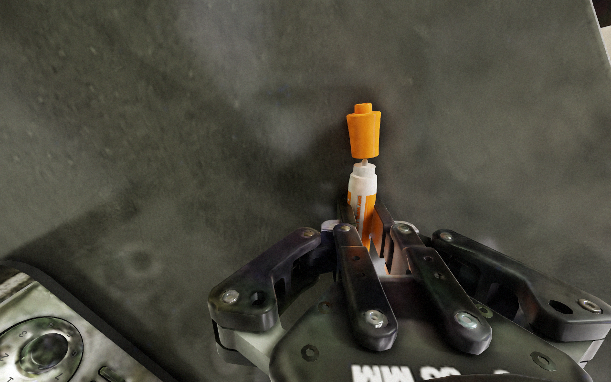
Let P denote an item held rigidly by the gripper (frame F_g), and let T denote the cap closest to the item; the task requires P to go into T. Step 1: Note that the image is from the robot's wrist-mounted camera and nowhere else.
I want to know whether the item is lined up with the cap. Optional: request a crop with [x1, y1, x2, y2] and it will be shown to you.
[310, 140, 410, 240]
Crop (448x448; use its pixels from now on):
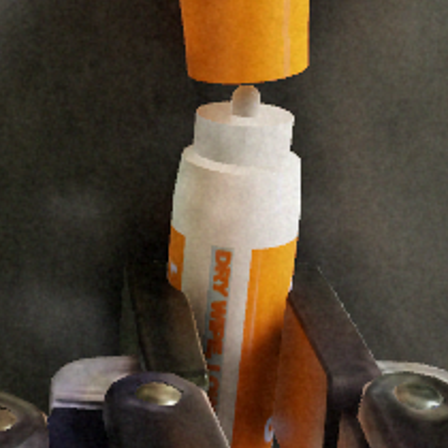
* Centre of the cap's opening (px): [247, 68]
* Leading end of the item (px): [247, 85]
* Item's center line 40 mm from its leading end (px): [220, 353]
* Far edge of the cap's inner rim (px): [246, 56]
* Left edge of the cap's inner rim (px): [193, 72]
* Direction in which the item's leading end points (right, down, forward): [0.01, -0.93, -0.37]
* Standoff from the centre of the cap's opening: 2 mm
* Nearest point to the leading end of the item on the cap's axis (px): [247, 85]
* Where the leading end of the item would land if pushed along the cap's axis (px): [246, 68]

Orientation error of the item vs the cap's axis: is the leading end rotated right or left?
Right

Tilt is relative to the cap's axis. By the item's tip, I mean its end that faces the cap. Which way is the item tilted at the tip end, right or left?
Right
